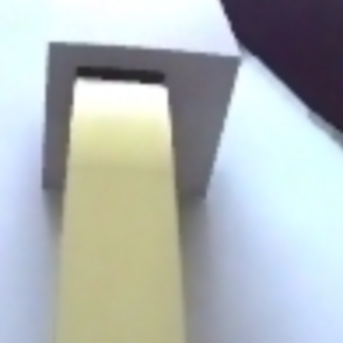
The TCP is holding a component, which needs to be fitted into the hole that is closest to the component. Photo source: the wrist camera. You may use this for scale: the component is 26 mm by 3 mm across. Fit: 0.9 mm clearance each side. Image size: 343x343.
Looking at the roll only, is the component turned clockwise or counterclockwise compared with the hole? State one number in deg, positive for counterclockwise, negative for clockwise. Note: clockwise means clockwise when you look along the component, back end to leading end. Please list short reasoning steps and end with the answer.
Across its leading end, its midline runs from [75, 82] to [166, 90]
Matched to the hole, that would run from [75, 82] to [166, 90]
So it's rolled about 0°
Final answer: 0
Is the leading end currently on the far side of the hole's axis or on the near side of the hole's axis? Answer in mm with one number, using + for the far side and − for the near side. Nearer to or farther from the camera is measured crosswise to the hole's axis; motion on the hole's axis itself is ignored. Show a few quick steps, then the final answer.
Leading end at [121, 86], hole at [120, 75]
Gap along the axis ≈ 12.2 mm
Pushed straight in, it lands at [119, 65]
Its miss has a component of 10.0 px to the near side
Scale that way ≈ 2.81 px/mm
Offset = 10.0 / 2.81 = 3.6 mm
Final answer: -3.6
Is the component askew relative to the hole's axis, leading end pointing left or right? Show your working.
Leading end at [121, 86]
50 mm back along its center line: [120, 205]
If it were straight, that would be at [132, 201]
The difference has a component of 12.3 px left
At about 4.37 px/mm, that's 12.3 / 4.37 = 2.8 mm
Its back end leans asin(2.8 / 50) = 3° that way, so its leading end points right
Final answer: right
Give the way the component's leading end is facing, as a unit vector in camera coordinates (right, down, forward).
[0.00, -0.82, 0.58]
